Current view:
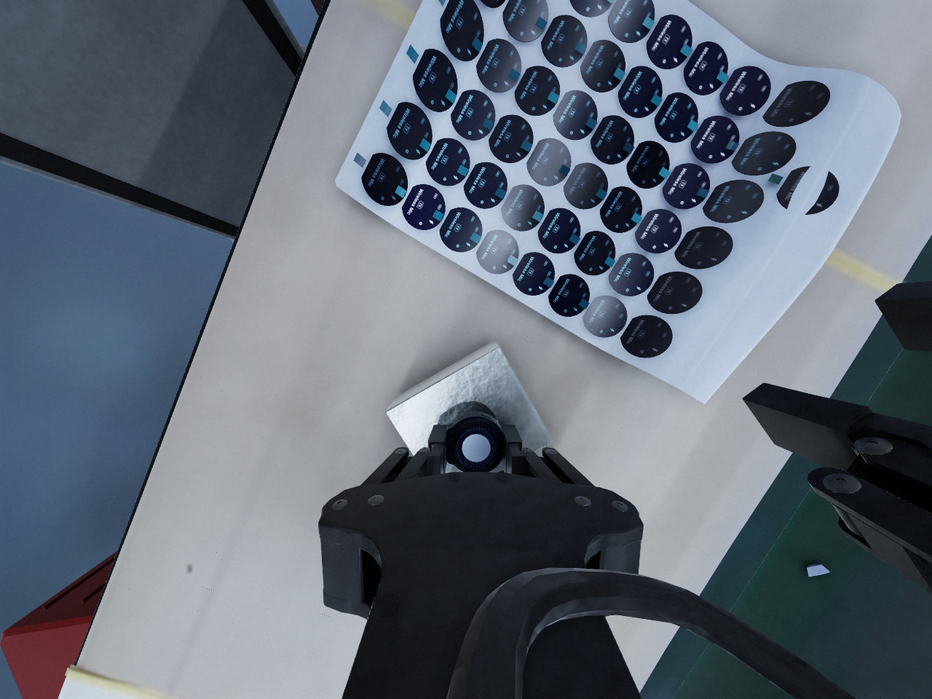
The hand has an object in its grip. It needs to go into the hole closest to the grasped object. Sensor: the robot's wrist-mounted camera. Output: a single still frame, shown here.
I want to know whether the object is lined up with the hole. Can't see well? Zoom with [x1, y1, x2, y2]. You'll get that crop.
[400, 380, 520, 500]
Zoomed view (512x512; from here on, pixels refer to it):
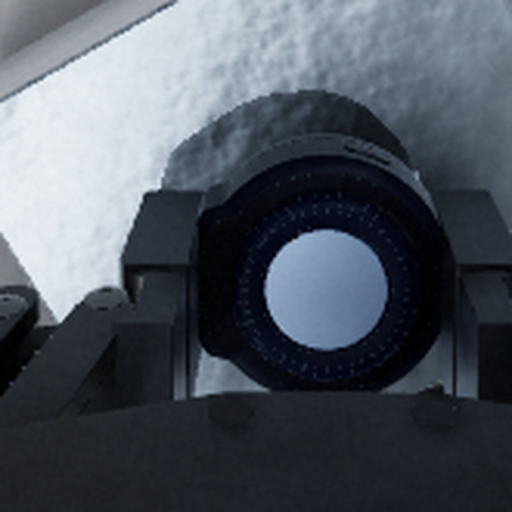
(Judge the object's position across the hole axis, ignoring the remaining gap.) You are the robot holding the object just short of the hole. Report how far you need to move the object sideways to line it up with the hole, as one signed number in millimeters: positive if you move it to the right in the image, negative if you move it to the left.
-2.8 mm
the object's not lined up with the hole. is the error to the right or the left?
to the right
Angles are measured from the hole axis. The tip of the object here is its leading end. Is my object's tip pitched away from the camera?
Yes.
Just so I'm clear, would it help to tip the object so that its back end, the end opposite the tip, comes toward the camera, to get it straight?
No
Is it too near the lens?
No
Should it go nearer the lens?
Yes
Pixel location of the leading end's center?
[315, 250]
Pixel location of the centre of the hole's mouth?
[290, 213]
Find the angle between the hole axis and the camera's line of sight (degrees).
23
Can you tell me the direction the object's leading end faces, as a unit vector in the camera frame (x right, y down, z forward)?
[0.00, -0.06, 1.00]
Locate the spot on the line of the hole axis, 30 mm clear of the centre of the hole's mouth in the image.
[297, 332]
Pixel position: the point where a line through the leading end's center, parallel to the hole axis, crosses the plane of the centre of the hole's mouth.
[314, 237]
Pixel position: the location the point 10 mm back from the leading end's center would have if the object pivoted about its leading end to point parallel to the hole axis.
[319, 287]
